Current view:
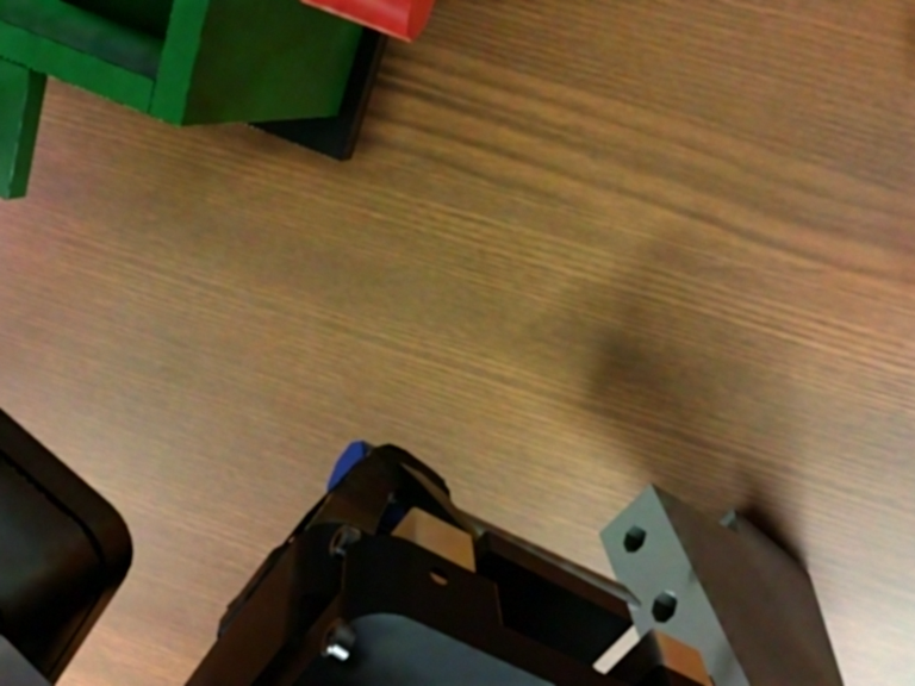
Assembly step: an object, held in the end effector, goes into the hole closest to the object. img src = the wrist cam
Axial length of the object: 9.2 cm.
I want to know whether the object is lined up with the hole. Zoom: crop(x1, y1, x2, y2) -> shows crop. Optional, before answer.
crop(590, 560, 710, 680)
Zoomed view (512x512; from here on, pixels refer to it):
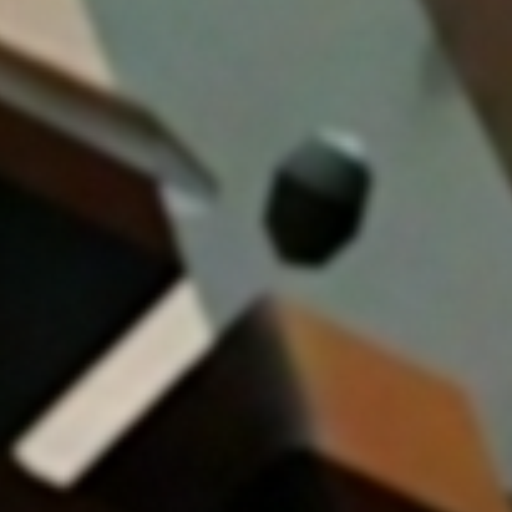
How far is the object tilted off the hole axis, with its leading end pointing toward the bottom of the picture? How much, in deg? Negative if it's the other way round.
-2
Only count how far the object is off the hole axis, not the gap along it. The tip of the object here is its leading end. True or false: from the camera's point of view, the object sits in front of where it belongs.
True
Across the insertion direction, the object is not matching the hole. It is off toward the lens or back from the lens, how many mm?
Toward the lens, 4.3 mm.
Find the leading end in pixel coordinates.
(208, 196)
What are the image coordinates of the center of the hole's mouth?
(316, 200)
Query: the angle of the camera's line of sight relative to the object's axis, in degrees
51°
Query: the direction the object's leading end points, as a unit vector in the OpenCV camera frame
[0.81, 0.44, 0.38]
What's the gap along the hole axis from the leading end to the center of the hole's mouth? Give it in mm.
12.3 mm
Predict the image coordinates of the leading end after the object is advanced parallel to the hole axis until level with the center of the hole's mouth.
(340, 263)
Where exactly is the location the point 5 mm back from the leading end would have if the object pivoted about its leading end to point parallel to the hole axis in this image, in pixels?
(153, 168)
